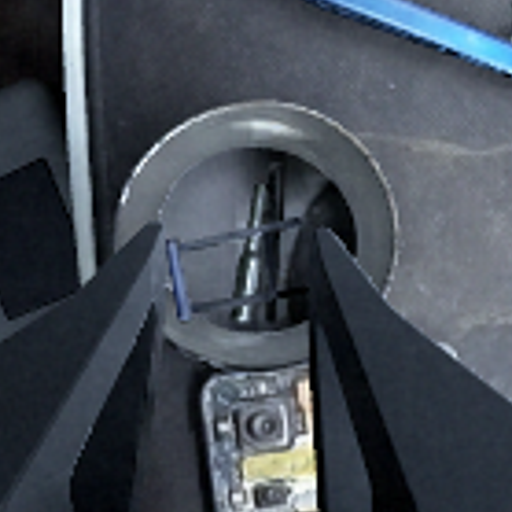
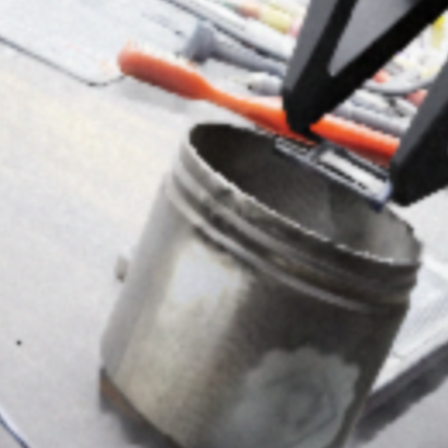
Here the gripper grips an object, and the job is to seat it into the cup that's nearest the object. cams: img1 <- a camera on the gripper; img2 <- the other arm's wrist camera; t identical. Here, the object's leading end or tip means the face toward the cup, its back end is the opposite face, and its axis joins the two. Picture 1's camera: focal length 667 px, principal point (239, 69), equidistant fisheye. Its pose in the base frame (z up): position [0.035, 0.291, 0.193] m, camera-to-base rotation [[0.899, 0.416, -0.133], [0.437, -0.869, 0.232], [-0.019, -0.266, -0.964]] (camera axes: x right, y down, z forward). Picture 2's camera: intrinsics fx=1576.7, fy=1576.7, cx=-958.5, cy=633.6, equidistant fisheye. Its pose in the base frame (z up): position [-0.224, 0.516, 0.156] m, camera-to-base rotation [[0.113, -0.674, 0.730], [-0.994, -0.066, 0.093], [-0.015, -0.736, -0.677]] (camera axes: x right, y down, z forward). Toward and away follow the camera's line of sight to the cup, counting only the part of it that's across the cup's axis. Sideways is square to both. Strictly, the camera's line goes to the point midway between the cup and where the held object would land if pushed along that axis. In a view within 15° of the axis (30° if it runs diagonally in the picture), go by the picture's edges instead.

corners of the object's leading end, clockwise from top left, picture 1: (165, 242), (298, 217), (317, 296), (179, 322)
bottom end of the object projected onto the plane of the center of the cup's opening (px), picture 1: (240, 269)
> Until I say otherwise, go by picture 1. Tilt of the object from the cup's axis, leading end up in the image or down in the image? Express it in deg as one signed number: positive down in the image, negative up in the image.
+13
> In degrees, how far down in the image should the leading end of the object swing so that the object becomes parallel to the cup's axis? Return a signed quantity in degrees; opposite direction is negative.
-13
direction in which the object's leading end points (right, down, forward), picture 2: [0.23, 0.67, 0.71]
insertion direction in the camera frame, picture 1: [0.02, 0.27, 0.96]
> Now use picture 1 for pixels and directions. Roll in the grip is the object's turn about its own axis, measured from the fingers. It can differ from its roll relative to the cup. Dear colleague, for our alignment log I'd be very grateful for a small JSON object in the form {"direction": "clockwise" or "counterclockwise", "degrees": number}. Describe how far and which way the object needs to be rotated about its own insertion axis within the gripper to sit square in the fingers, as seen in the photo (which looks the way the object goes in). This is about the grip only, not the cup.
{"direction": "clockwise", "degrees": 13}
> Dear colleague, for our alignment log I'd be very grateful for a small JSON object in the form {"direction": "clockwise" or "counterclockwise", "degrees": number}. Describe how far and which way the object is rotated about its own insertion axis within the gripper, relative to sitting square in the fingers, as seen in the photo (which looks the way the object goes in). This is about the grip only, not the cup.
{"direction": "counterclockwise", "degrees": 13}
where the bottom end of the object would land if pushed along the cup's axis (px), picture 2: (329, 193)
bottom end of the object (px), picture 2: (338, 171)
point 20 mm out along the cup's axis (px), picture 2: (337, 100)
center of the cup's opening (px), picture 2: (306, 187)
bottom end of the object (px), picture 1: (240, 269)
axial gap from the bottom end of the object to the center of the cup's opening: 5.2 mm
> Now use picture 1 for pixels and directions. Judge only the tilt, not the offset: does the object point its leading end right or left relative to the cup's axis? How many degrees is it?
0°
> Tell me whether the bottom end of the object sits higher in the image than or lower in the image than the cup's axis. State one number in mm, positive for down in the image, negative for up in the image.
+6.3
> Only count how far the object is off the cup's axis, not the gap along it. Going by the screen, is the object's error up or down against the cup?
The error is down on the screen.
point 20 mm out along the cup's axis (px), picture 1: (256, 235)
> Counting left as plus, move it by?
-2.9 mm
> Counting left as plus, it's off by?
2.9 mm
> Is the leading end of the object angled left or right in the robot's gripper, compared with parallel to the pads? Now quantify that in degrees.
Unclear from this view: somewhere between 17° left and 46° right. I'd look again from closer, or from another side.
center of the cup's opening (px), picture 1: (255, 237)
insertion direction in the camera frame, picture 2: [0.01, 0.74, 0.68]
